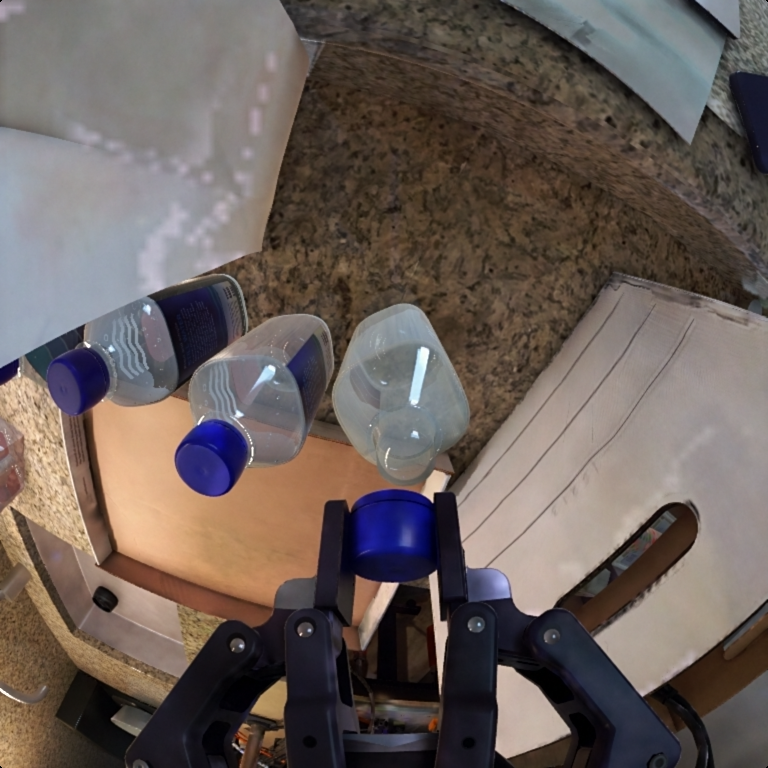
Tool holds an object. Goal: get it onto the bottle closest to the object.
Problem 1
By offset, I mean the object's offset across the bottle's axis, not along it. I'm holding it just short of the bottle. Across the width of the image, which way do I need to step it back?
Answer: To the right.
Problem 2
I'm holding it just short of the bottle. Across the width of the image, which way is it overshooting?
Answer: To the left.
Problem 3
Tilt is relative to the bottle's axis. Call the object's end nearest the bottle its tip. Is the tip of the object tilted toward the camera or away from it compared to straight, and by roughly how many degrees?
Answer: Toward the camera, 19°
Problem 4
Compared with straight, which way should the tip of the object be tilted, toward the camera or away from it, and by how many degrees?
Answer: Away from the camera, 19°
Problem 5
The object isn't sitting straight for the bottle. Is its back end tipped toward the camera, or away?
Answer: Away
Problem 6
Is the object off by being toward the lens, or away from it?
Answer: Away from the lens, 4 mm.
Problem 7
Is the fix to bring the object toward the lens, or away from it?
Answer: Toward the lens, 4 mm.
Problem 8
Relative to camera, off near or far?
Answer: Far
